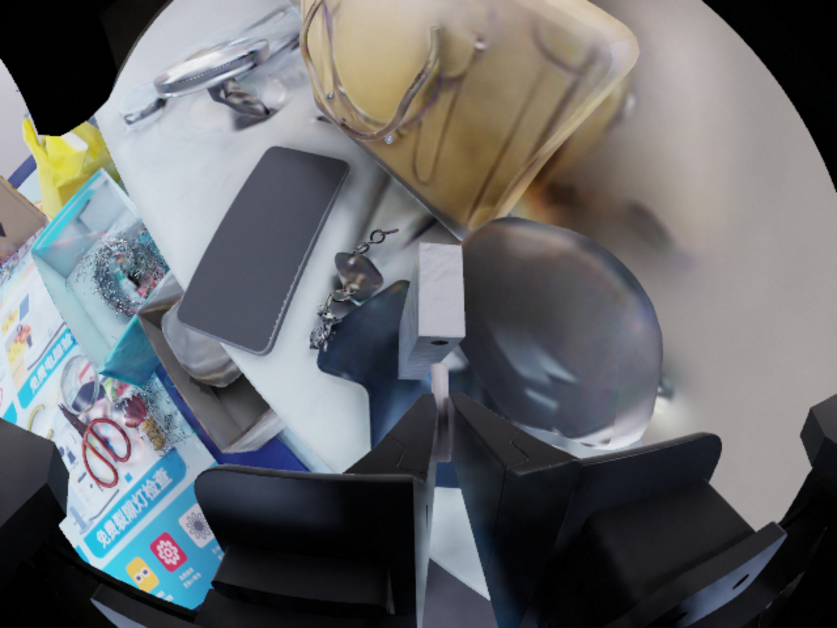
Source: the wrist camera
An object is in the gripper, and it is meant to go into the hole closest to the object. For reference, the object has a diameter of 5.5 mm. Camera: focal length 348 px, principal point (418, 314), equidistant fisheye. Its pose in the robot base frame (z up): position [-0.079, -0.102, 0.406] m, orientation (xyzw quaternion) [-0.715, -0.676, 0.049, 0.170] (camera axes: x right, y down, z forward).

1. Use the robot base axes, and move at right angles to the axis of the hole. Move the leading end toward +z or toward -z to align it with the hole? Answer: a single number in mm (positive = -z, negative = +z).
-5.0
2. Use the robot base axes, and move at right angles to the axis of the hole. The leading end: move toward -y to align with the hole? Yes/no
Yes
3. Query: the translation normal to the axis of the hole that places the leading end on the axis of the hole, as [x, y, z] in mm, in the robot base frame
[-0.1, -1.0, 5.0]
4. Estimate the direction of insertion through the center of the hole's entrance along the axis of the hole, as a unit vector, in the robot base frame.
[-1.00, 0.09, 0.00]
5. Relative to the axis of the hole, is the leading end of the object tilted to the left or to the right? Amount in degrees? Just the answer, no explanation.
1.7° left
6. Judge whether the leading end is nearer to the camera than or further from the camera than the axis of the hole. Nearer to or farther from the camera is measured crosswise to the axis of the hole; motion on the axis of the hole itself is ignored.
Further
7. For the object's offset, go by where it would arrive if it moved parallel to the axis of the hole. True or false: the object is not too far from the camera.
False
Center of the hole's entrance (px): (439, 342)
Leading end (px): (439, 364)
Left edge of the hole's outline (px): (430, 342)
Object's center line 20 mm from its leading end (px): (441, 423)
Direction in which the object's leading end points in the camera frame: [-0.01, -0.92, 0.40]
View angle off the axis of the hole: 76.4°
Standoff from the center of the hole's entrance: 6.3 mm
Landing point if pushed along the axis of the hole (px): (439, 346)
